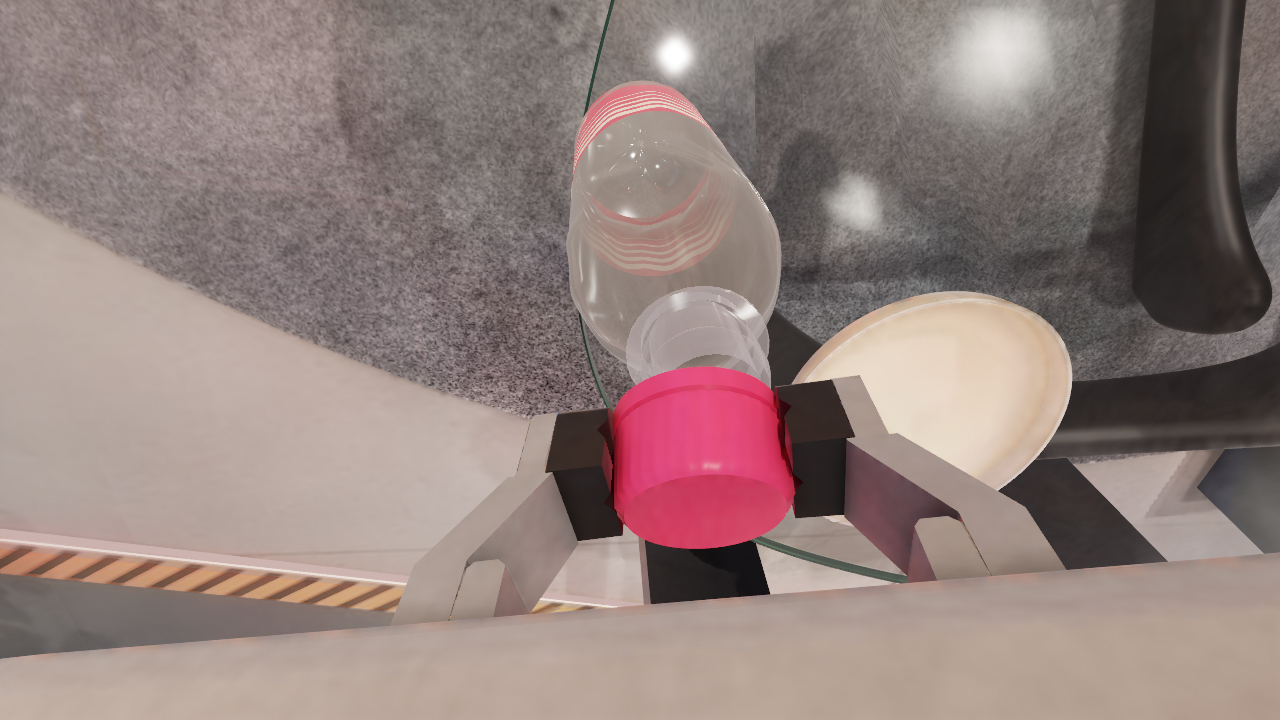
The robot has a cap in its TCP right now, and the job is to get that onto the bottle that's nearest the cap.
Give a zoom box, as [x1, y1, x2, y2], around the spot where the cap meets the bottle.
[480, 230, 840, 590]
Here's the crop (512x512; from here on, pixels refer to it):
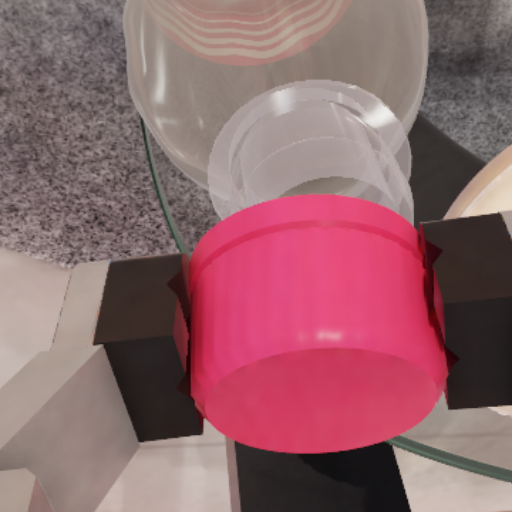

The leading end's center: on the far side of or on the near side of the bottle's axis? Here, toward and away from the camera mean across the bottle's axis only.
Near side

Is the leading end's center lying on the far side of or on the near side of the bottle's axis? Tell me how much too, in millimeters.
3.9 mm to the near side

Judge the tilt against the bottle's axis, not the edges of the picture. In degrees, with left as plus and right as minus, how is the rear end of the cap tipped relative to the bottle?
+7°

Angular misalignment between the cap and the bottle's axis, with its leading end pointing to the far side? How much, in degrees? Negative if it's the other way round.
-15

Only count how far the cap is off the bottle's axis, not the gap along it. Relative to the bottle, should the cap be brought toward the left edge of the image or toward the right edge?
It should be brought toward the right edge.
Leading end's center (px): [306, 269]
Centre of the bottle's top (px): [328, 239]
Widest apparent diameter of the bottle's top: 178 px
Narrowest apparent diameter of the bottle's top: 139 px
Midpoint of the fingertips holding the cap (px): [306, 267]
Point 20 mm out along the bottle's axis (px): [355, 336]
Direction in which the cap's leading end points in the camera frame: [-0.02, -0.76, 0.65]
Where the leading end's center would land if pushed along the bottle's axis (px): [296, 225]
